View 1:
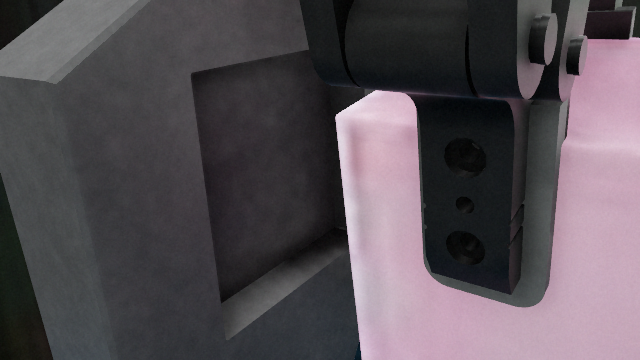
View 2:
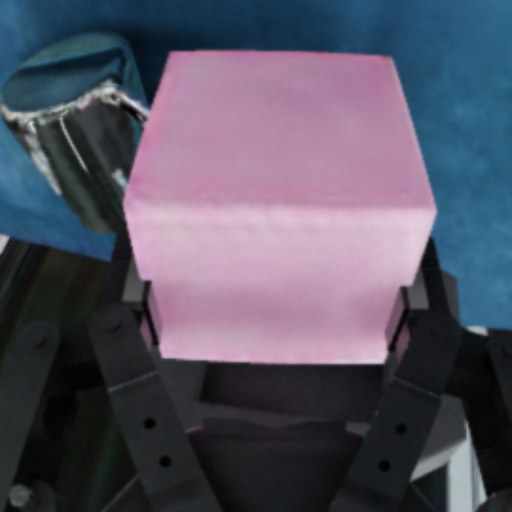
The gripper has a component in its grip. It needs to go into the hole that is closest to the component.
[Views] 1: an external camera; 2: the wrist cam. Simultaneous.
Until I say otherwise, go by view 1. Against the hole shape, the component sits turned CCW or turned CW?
CCW

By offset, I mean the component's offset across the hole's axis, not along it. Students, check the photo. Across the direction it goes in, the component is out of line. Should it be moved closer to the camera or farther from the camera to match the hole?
Closer

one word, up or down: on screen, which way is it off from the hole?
up

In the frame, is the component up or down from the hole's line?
It's up from the line in the frame.

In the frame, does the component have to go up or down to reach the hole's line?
It has to go down in the frame.
